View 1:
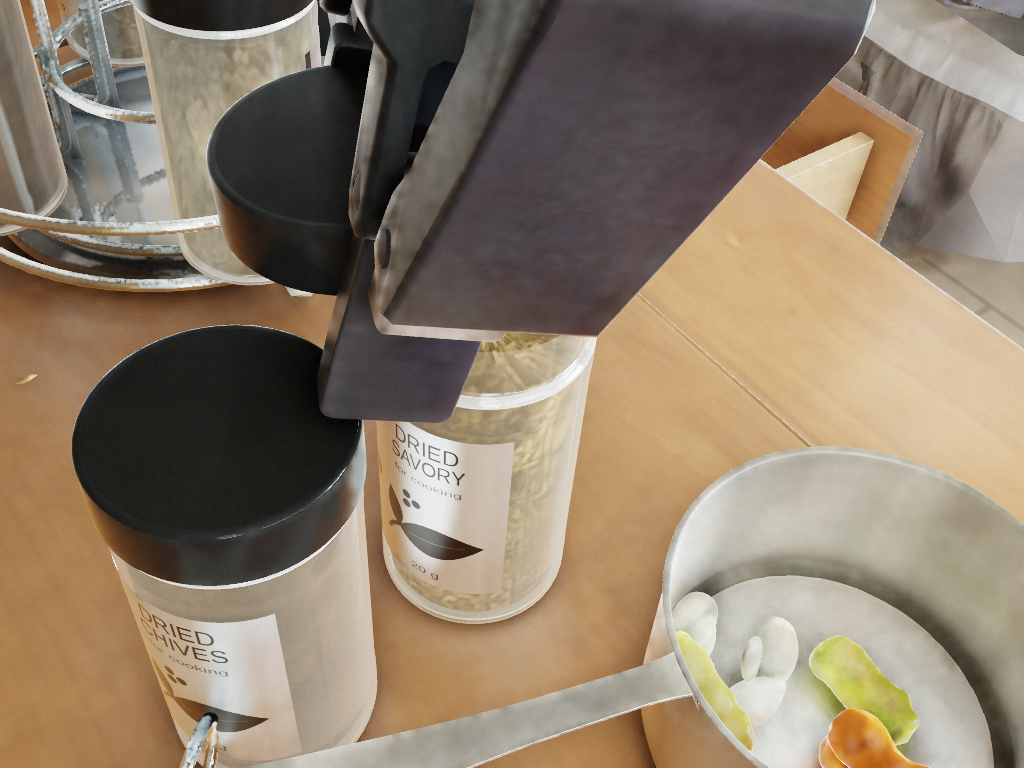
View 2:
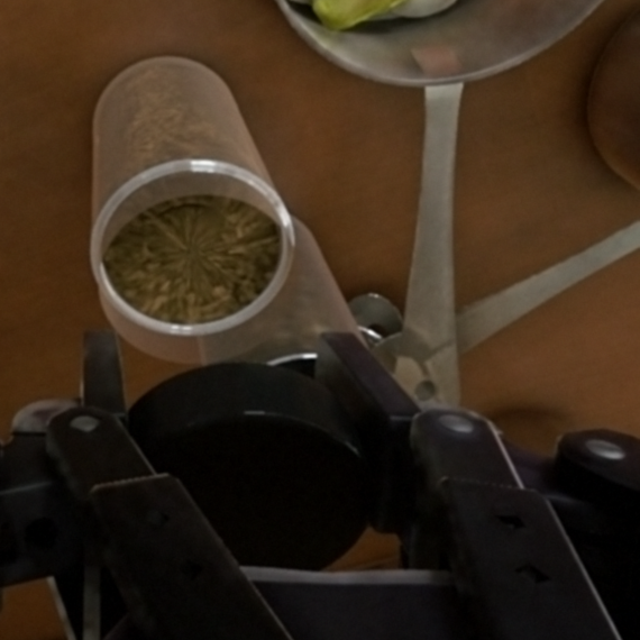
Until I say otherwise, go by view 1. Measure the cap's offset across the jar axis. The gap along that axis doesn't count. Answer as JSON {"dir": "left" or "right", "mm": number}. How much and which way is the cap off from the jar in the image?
{"dir": "left", "mm": 21.6}

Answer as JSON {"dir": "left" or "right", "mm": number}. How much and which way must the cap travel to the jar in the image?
{"dir": "right", "mm": 21.6}

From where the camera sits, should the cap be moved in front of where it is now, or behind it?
behind

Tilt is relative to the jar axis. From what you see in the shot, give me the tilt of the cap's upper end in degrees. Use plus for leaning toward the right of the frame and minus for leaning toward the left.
-2.6°

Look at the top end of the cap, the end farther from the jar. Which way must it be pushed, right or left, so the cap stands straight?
Right

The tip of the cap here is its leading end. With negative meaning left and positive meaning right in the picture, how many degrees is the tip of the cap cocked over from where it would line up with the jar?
2.6°
